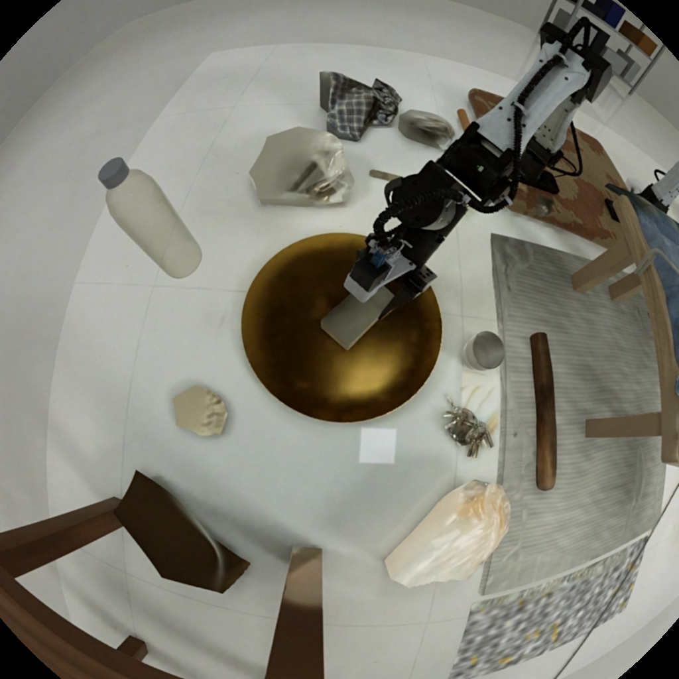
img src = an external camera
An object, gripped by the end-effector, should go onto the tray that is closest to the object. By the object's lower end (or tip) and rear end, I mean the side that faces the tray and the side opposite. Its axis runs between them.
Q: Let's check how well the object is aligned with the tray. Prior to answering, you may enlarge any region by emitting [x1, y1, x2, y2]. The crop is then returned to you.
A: [300, 250, 430, 380]
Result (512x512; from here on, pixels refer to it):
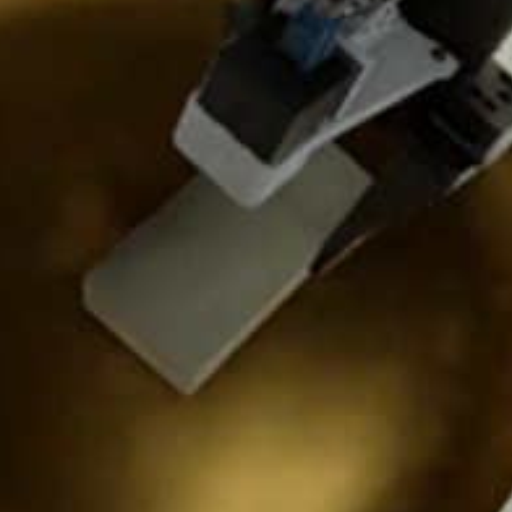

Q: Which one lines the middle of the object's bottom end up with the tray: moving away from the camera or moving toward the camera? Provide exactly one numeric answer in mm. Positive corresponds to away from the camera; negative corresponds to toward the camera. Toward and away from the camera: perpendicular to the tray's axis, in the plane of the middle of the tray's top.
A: -9.5

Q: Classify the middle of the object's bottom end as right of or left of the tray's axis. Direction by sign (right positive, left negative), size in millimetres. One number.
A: -12.9

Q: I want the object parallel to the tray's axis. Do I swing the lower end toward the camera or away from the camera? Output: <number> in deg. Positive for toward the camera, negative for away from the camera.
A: -1.3
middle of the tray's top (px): (254, 294)
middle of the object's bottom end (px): (230, 260)
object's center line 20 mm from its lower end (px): (235, 242)
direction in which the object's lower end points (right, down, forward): [-0.04, 0.27, 0.96]
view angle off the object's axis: 20.9°

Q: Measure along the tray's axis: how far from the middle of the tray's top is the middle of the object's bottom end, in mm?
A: Can't tell exactly at this size: about 0 to 17 mm. A closer look would settle it.
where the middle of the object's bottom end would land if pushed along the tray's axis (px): (230, 262)
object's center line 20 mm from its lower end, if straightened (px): (235, 243)
